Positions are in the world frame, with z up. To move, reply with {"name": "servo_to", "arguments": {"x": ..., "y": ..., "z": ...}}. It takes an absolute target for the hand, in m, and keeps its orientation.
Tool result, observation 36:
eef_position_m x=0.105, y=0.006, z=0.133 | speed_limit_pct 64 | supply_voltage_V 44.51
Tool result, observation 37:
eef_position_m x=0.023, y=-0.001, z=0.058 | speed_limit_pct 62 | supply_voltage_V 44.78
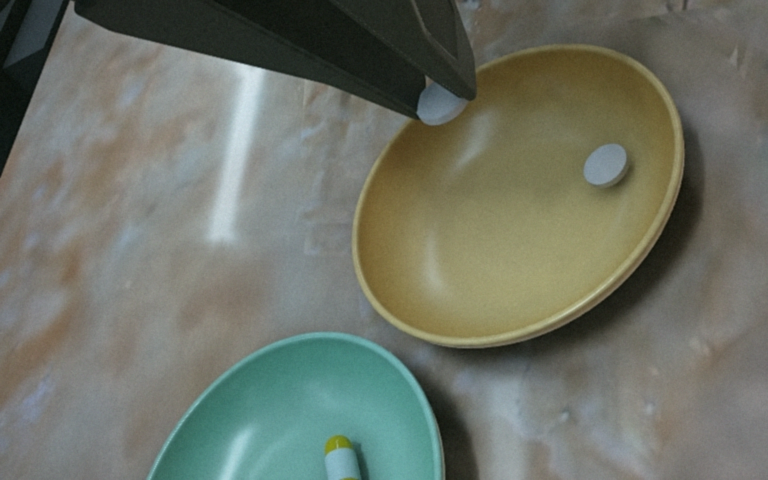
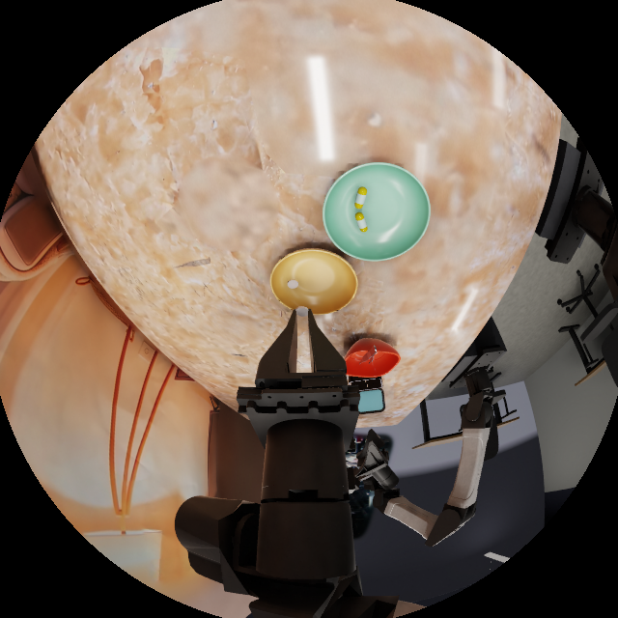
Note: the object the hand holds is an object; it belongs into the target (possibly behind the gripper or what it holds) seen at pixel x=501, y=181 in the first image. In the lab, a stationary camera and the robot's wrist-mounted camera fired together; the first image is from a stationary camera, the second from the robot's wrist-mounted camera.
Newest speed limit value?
62%

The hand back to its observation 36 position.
{"name": "servo_to", "arguments": {"x": 0.105, "y": 0.006, "z": 0.133}}
